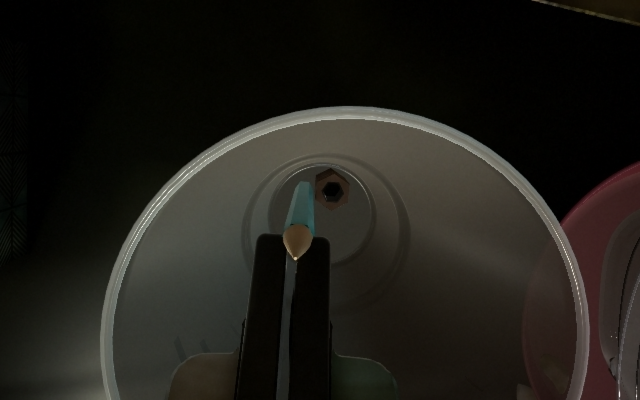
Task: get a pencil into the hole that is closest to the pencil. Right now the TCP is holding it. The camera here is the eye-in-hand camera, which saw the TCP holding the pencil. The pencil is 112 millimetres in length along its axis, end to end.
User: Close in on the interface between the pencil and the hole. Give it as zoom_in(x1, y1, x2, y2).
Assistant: zoom_in(220, 110, 360, 250)
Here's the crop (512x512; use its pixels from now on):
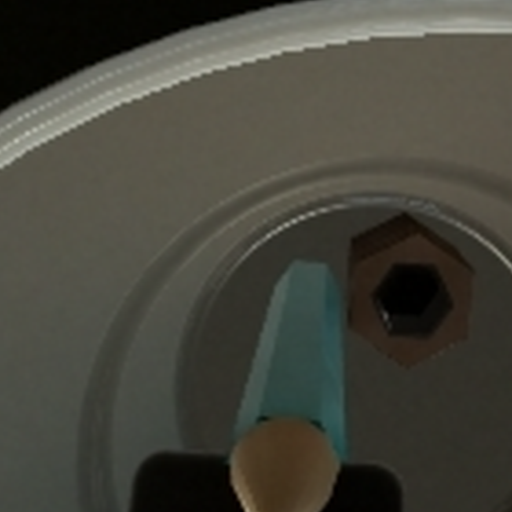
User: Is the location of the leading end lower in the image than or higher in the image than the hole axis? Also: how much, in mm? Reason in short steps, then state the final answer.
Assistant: Leading end at [307, 289], hole at [412, 300]
Gap along the axis ≈ 31.9 mm
Pushed straight in, it lands at [308, 260]
Its miss has a component of 40.3 px toward the top of the picture
Scale that way ≈ 7.74 px/mm
Offset = 40.3 / 7.74 = 5.2 mm
=> higher, 5.2 mm
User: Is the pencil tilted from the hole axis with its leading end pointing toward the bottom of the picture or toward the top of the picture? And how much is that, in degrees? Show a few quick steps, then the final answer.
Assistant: Leading end at [307, 289]
50 mm back along its center line: [304, 373]
If it were straight, that would be at [304, 359]
The difference has a component of 14.4 px toward the bottom of the picture
At about 11.84 px/mm, that's 14.4 / 11.84 = 1.2 mm
Its rear end leans asin(1.2 / 50) = 1° that way, so its leading end points toward the top of the picture
=> up, 1°
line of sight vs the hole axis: 8°
